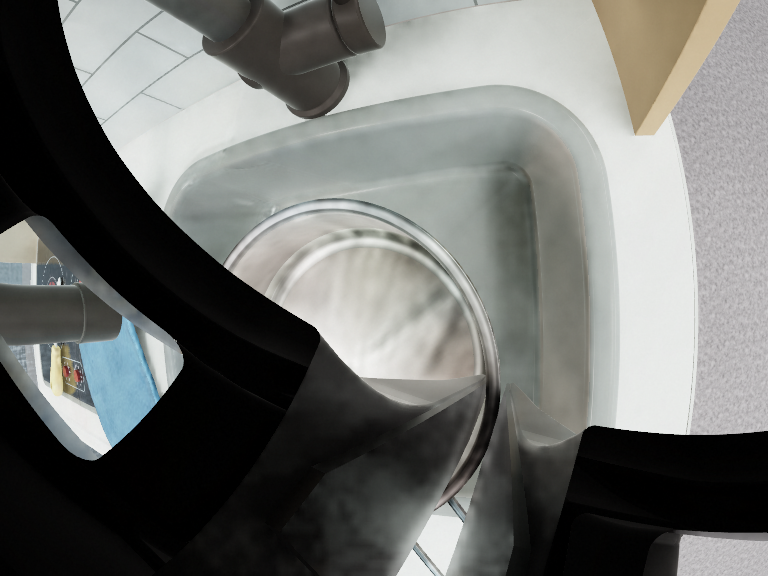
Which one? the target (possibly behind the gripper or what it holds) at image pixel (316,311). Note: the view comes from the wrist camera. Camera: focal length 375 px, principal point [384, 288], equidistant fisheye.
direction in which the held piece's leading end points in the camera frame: [0.39, 0.00, 0.92]
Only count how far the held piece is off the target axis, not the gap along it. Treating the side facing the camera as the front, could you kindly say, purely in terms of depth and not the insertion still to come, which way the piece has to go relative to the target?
Toward the back
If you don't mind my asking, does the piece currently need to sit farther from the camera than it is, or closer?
farther
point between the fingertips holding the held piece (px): [493, 390]
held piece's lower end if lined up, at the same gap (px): [285, 314]
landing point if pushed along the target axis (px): [387, 349]
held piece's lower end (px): [363, 358]
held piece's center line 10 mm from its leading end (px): [349, 364]
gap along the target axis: 22.3 mm
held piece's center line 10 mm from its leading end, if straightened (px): [349, 364]
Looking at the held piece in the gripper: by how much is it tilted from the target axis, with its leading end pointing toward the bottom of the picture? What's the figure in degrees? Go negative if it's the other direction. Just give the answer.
0
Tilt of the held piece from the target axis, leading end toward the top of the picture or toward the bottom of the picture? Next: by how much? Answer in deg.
0°
